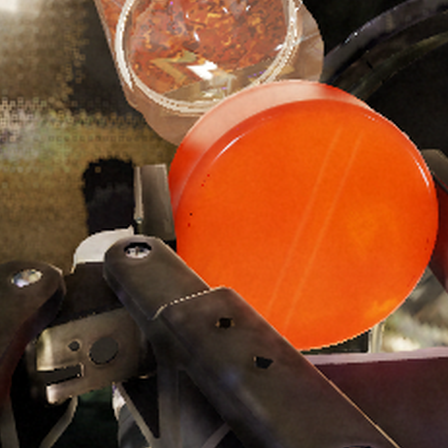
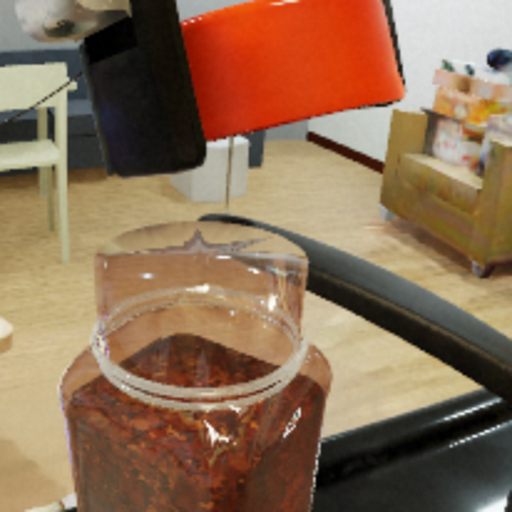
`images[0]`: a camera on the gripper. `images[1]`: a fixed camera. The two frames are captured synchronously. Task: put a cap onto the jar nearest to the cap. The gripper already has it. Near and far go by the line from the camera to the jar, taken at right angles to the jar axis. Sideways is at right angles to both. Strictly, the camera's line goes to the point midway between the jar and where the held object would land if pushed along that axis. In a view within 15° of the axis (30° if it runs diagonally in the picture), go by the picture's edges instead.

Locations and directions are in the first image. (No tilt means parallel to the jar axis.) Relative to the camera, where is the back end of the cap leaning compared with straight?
Toward the camera
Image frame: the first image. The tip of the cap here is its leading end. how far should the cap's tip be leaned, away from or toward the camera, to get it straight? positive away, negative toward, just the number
-21.3°
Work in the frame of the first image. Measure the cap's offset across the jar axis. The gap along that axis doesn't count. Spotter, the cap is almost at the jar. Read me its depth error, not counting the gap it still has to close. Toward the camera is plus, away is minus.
-15 mm
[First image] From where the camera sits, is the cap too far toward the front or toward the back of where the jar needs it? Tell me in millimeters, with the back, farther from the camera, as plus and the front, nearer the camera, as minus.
+15 mm
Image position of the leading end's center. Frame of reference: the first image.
(284, 196)
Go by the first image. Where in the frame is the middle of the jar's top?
(230, 75)
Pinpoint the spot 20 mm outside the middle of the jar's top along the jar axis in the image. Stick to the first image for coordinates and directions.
(253, 118)
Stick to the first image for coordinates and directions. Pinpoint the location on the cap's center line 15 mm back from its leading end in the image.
(301, 221)
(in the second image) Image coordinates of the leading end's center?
(272, 127)
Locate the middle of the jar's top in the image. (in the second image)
(202, 254)
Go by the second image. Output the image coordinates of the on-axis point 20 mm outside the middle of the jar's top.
(206, 171)
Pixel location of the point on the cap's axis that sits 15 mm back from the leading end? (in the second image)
(256, 57)
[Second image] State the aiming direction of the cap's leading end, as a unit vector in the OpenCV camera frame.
[0.22, 0.92, 0.32]
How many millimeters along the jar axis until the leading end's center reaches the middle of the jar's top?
32 mm
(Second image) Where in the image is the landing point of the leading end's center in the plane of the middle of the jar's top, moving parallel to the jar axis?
(259, 270)
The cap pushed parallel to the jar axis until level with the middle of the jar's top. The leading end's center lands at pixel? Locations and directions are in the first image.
(245, 118)
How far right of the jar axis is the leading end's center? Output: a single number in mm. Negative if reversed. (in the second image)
13
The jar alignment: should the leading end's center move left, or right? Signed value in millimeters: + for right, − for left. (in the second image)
-13
